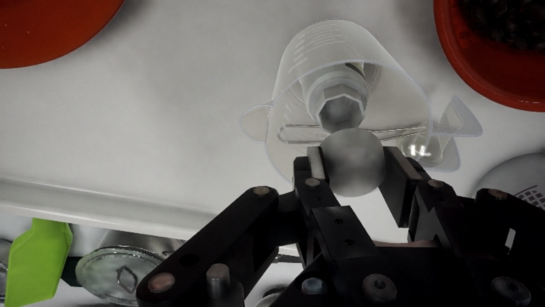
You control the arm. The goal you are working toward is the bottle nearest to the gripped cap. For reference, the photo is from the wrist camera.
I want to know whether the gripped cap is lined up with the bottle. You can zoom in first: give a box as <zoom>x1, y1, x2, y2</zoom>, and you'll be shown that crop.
<zoom>270, 80, 410, 220</zoom>
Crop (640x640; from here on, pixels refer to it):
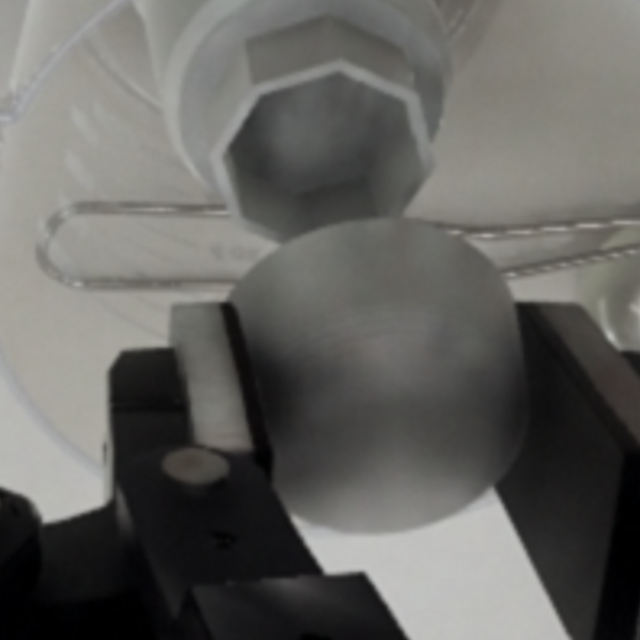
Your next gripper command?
Move the gripped cap 6.8 mm closer to the camera. Then guide it straight on.
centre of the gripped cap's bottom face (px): (362, 346)
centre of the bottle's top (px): (322, 161)
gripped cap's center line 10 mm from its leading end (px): (377, 407)
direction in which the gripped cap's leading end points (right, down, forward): [0.03, -0.61, 0.79]
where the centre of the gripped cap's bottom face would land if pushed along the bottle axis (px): (331, 209)
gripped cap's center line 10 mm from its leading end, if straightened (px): (376, 407)
